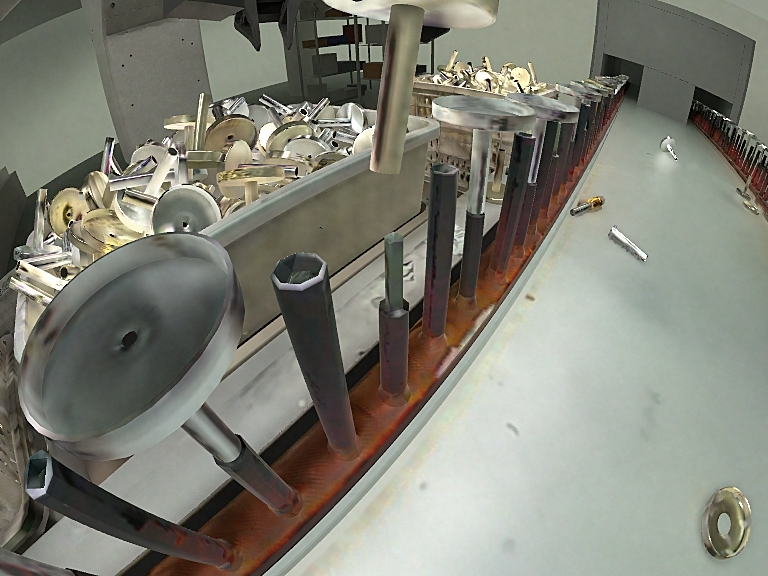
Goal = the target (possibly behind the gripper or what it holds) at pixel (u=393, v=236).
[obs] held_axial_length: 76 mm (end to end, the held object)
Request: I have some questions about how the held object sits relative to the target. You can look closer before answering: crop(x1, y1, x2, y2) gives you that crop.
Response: crop(320, 80, 490, 250)
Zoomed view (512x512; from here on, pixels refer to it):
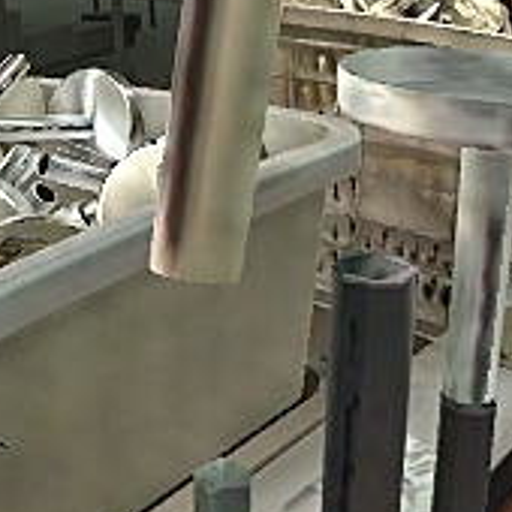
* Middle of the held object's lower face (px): (195, 271)
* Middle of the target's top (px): (222, 472)
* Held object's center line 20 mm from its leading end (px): (215, 125)
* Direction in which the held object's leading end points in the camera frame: [-0.13, 0.83, 0.54]
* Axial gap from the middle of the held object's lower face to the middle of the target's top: 27 mm
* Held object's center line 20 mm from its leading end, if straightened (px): (191, 129)
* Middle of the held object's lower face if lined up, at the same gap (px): (220, 295)
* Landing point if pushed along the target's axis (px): (200, 441)
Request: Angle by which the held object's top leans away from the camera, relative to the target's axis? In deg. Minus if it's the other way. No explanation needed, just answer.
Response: 9.9
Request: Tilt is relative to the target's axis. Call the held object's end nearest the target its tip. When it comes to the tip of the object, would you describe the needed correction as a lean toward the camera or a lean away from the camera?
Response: Away
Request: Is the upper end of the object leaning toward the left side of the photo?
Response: No
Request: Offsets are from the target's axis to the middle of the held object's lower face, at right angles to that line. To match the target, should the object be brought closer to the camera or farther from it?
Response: Closer
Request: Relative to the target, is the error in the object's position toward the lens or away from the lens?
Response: Away from the lens
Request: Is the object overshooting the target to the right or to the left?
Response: left
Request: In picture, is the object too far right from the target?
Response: No
